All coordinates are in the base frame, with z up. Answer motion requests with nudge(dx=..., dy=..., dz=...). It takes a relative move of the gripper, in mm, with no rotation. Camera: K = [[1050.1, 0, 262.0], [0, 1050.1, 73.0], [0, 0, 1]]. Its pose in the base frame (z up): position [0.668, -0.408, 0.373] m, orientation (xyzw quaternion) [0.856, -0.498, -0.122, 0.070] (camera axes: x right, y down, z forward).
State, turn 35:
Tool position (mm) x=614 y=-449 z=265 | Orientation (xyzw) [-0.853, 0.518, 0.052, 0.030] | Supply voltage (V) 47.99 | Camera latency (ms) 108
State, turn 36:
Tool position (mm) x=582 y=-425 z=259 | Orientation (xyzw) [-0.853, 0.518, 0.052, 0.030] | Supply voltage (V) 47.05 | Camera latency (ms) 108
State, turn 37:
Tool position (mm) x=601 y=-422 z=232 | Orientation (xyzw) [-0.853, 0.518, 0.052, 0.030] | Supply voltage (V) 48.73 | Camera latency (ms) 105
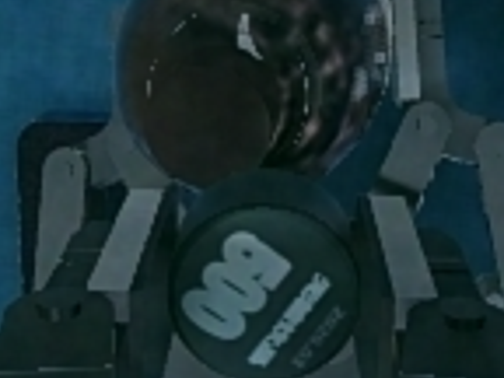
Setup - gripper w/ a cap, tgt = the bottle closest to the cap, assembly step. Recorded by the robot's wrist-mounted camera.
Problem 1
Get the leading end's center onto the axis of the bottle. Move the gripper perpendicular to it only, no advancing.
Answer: nudge(dx=1, dy=18, dz=0)
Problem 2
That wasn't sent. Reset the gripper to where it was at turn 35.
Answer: nudge(dx=13, dy=-27, dz=33)
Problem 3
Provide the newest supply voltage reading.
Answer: 48.73 V
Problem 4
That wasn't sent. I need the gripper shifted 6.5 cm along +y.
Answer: nudge(dx=0, dy=65, dz=0)
